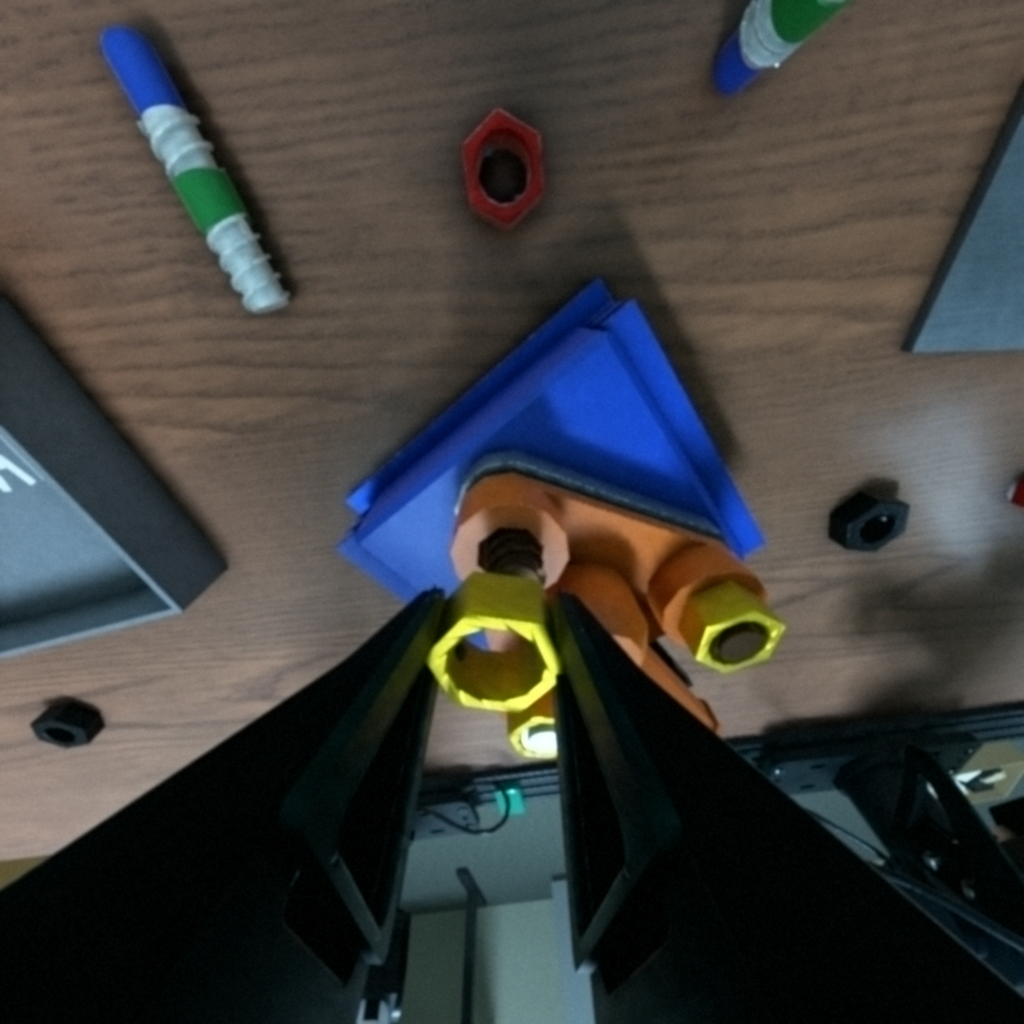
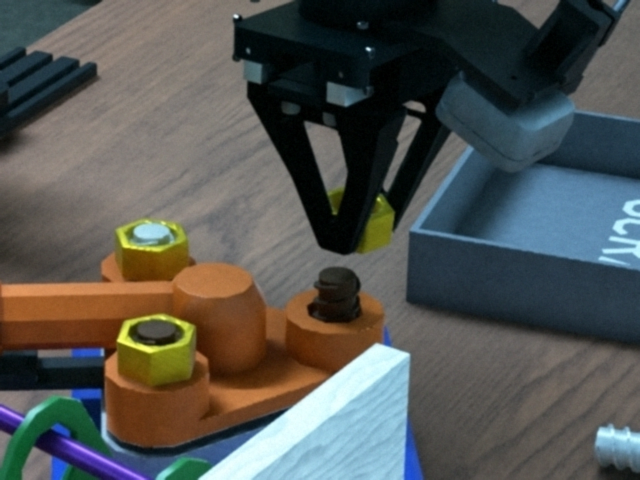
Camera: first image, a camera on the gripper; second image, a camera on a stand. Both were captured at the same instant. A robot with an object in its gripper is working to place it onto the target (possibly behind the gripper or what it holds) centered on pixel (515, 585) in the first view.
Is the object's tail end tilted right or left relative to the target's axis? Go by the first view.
Left
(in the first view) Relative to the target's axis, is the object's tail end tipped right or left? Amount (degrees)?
3° left
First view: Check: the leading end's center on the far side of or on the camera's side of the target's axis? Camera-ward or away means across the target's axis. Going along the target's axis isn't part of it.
Camera's side
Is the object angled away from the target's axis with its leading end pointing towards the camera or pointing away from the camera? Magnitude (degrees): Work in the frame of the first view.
4° away
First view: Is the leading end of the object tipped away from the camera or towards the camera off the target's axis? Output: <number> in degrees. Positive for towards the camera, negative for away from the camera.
-4
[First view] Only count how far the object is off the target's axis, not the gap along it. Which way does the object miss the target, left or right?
left
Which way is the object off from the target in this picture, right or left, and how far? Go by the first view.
Left, 5.4 mm
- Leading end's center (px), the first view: (498, 619)
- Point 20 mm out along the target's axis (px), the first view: (519, 635)
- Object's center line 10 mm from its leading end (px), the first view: (496, 647)
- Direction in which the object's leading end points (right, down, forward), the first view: [0.01, -0.42, 0.91]
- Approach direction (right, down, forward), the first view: [-0.05, -0.48, 0.88]
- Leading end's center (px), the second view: (350, 236)
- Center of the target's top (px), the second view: (337, 274)
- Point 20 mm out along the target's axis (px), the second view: (339, 232)
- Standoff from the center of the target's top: 16.5 mm
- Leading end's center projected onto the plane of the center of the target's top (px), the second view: (349, 271)
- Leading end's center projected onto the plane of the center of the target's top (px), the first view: (497, 579)
